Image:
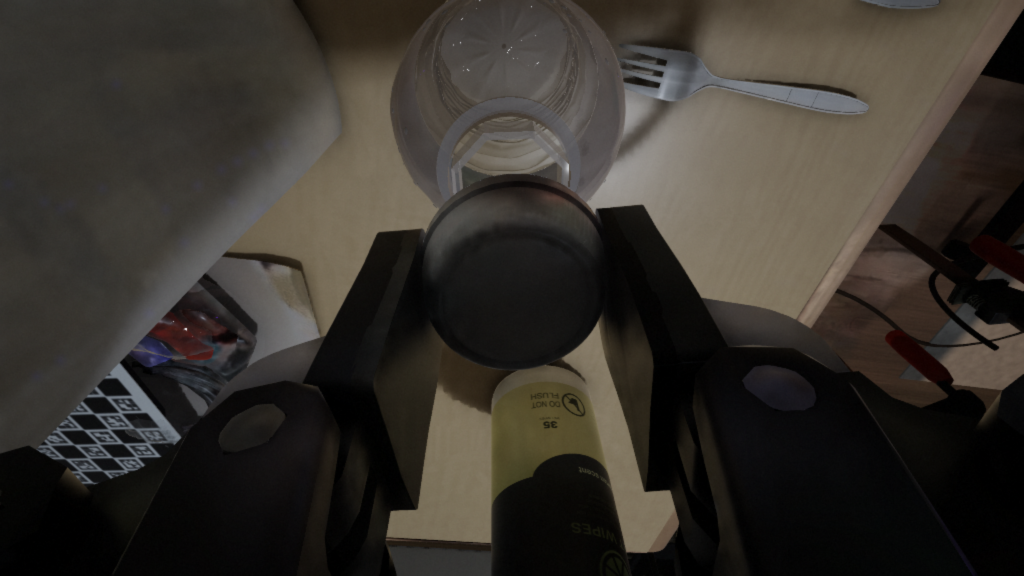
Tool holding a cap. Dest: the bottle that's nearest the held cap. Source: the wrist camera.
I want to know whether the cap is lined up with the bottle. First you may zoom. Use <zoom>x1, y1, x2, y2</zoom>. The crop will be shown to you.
<zoom>340, 60, 650, 370</zoom>
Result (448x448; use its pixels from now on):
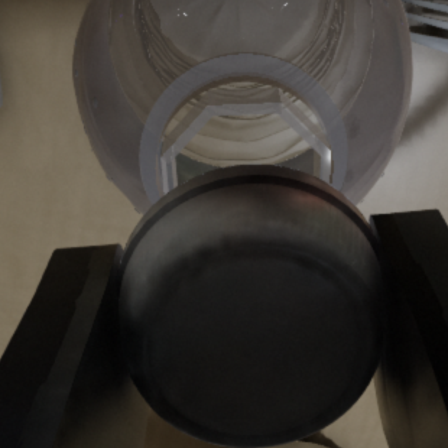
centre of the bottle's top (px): (246, 187)
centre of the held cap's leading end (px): (250, 295)
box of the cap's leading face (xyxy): [117, 163, 383, 401]
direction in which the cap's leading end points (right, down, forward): [-0.04, -0.54, 0.84]
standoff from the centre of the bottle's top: 24.4 mm
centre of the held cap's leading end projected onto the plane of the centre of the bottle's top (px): (245, 203)

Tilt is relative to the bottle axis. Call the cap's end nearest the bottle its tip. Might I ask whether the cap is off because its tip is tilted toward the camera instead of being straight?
No

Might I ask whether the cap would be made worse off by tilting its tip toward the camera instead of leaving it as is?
No

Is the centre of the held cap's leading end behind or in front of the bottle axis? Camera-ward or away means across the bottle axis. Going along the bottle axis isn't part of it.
behind

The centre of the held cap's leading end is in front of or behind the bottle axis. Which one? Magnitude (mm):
2.3 mm behind
